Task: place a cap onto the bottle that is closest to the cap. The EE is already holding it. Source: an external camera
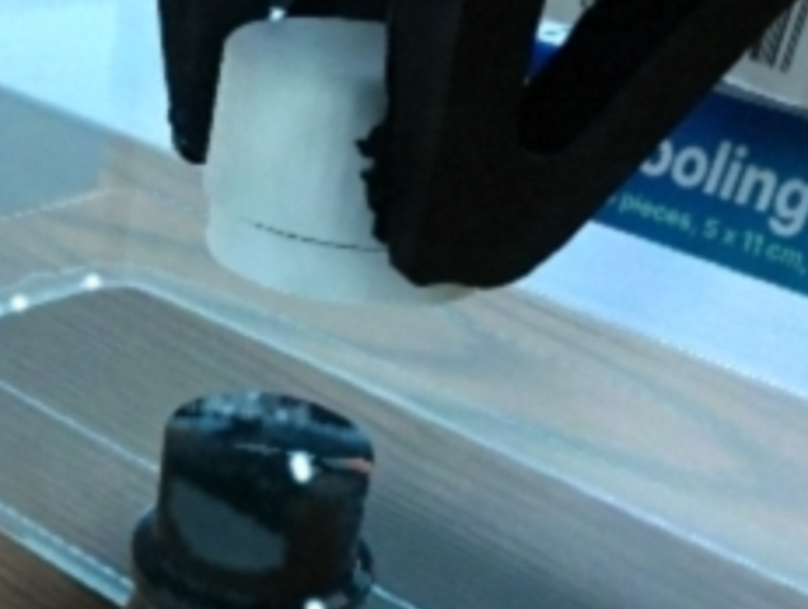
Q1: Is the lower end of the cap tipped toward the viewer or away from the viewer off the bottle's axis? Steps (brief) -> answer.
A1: If it were straight, the cap would be seen about 68° from end-on
It's seen about 72° from end-on
Its rear end leans 72 - 68 = 4° away from the viewer, so its lower end points toward the viewer
=> Toward

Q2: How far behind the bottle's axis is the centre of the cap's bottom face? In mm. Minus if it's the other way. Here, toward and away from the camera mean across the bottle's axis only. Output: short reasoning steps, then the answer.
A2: Lower end at (347, 258), bottle at (269, 441)
Gap along the axis ≈ 24.6 mm
Pushed straight on, it lands at (313, 464)
Its miss has a component of 15.8 px toward the viewer
Scale that way ≈ 4.4 px/mm
Offset = 15.8 / 4.4 = 3.6 mm
=> -3.6

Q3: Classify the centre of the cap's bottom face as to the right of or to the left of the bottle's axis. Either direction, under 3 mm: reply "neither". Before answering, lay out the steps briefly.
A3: Lower end at (347, 258), bottle at (269, 441)
Gap along the axis ≈ 24.6 mm
Pushed straight on, it lands at (313, 464)
Its miss has a component of 47.4 px to the right
Scale that way ≈ 8.92 px/mm
Offset = 47.4 / 8.92 = 5.3 mm
=> Right
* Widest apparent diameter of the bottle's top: 212 px
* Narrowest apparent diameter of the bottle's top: 103 px
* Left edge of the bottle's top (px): (163, 425)
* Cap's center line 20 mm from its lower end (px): (376, 59)
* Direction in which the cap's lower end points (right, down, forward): [-0.10, 0.89, 0.45]
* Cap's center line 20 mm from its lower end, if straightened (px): (378, 62)
